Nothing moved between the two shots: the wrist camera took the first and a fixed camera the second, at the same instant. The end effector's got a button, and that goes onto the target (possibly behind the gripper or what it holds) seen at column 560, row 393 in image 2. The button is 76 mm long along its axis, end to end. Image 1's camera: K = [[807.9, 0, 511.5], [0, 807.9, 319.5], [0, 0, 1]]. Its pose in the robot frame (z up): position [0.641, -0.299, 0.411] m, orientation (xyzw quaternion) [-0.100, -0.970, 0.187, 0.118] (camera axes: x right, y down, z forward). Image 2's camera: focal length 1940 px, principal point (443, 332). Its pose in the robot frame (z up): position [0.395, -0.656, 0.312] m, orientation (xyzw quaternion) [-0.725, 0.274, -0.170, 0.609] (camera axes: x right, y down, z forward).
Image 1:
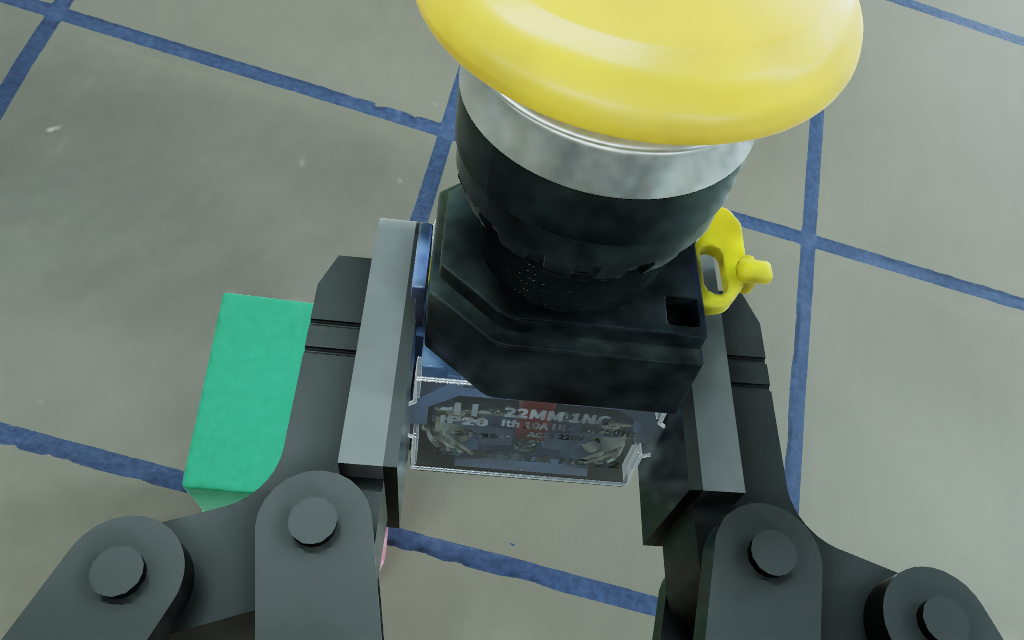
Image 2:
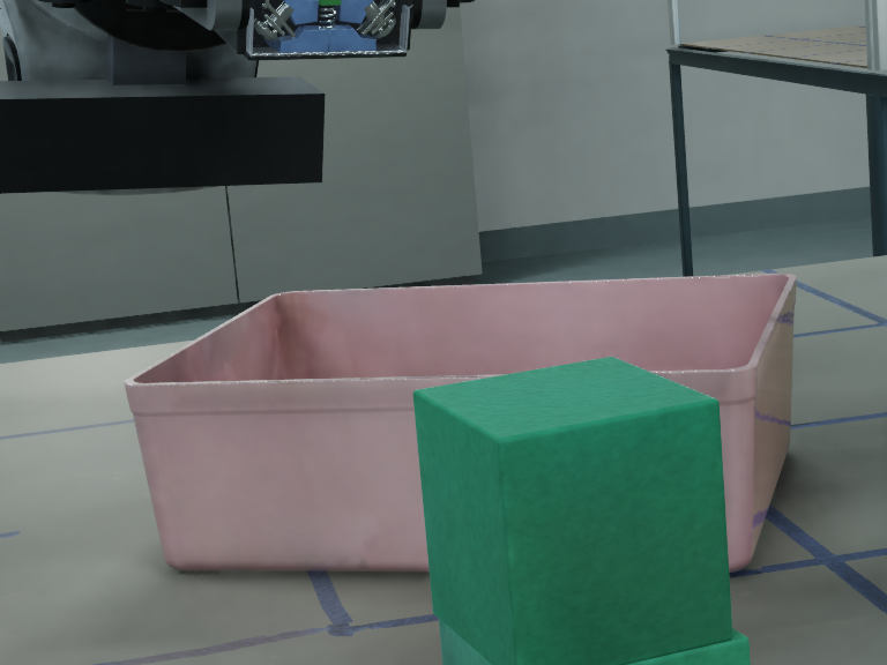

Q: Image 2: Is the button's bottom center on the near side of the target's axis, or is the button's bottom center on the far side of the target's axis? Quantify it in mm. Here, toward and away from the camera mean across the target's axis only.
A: far side, 6.4 mm
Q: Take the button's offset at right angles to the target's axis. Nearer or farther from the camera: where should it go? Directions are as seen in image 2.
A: nearer
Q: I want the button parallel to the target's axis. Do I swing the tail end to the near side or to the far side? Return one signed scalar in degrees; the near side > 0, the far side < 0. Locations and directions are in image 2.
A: -11
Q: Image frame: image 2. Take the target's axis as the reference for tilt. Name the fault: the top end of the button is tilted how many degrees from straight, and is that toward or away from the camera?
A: 11 degrees toward the camera
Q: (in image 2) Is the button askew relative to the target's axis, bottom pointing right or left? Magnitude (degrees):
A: left, 8°
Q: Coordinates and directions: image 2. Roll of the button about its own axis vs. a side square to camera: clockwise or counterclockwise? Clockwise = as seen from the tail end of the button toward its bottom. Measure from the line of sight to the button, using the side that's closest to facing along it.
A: counterclockwise
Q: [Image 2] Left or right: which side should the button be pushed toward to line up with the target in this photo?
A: right
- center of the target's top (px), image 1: (304, 394)
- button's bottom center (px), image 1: (521, 402)
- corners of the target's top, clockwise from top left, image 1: (222, 290), (412, 313), (391, 505), (179, 487)
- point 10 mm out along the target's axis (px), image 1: (302, 381)
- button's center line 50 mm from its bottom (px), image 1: (583, 162)
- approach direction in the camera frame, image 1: [-0.19, 0.39, 0.90]
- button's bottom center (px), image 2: (310, 42)
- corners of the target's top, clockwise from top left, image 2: (410, 389), (613, 355), (721, 398), (497, 438)
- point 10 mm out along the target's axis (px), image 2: (556, 345)
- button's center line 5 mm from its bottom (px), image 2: (311, 17)
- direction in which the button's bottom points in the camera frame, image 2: [-0.06, 0.92, 0.38]
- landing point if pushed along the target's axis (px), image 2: (346, 405)
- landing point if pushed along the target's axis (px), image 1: (458, 494)
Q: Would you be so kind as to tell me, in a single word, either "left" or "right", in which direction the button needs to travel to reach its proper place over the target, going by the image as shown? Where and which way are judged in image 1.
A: left
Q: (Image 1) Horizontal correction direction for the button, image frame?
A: left
